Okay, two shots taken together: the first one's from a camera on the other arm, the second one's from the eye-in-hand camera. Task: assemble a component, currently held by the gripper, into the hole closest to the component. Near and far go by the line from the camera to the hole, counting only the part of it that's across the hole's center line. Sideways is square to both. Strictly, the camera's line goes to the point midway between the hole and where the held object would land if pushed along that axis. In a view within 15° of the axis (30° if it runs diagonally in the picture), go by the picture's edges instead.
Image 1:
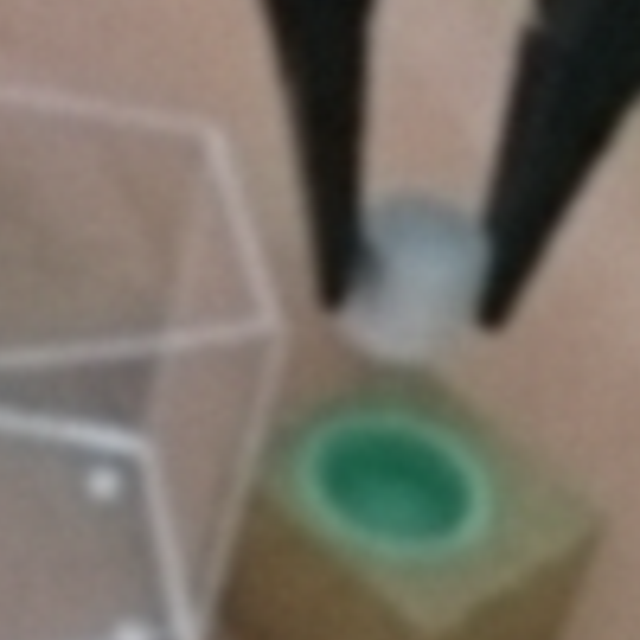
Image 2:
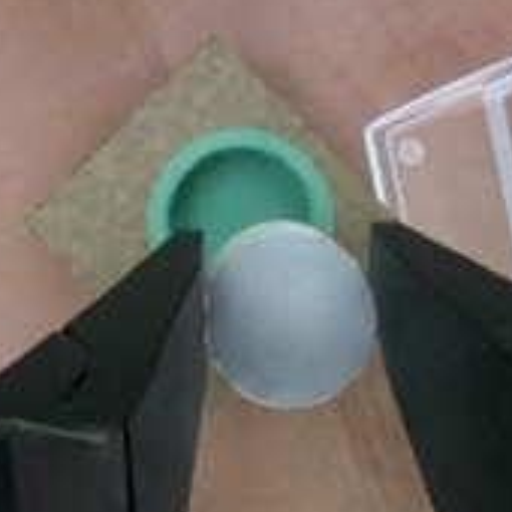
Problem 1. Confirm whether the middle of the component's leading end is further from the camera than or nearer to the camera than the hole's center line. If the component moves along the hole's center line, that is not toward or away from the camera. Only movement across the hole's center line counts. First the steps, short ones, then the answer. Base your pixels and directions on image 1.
Leading end at (400, 318), hole at (394, 483)
Gap along the axis ≈ 27.5 mm
Pushed straight in, it lands at (362, 439)
Its miss has a component of 31.7 px further from the camera
Scale that way ≈ 3.75 px/mm
Offset = 31.7 / 3.75 = 8.5 mm
Answer: Further
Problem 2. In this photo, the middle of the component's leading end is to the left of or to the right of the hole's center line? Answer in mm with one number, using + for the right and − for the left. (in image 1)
-7.7
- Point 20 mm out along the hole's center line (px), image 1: (423, 396)
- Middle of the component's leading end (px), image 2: (280, 298)
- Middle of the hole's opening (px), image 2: (240, 221)
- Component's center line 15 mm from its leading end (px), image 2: (288, 315)
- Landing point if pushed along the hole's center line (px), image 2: (269, 275)
